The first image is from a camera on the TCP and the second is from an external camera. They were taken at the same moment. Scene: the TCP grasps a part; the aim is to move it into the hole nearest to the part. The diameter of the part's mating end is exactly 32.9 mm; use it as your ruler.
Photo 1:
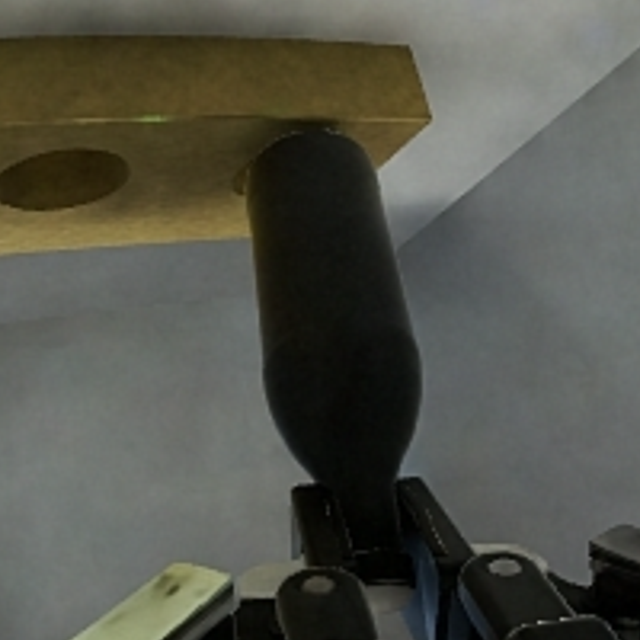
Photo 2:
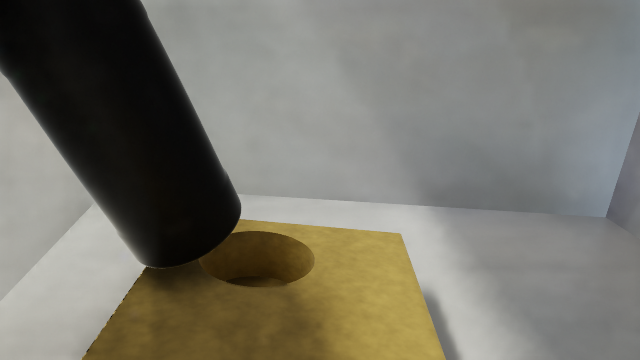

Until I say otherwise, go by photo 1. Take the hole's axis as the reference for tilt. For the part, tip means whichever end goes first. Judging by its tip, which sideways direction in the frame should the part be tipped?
Left
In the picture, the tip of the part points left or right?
right
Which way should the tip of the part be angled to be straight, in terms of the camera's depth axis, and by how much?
Toward the camera, 27°
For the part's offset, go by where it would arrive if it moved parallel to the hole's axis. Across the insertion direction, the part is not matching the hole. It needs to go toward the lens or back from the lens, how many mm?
Back from the lens, 20 mm.
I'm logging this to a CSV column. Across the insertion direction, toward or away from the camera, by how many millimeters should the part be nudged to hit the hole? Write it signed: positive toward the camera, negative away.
-20
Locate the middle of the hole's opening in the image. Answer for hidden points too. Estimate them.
(294, 172)
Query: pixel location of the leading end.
(309, 178)
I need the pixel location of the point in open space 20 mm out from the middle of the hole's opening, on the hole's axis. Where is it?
(310, 242)
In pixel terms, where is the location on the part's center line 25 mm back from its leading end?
(323, 252)
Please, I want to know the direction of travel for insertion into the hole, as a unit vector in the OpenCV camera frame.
[-0.17, -0.97, 0.18]
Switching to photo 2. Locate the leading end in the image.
(190, 230)
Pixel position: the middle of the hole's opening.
(257, 256)
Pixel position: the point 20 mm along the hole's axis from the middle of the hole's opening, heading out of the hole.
(261, 195)
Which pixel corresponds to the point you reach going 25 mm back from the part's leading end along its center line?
(147, 158)
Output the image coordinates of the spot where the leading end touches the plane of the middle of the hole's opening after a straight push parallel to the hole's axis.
(190, 261)
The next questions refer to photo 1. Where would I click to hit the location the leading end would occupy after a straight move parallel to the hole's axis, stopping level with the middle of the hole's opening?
(300, 140)
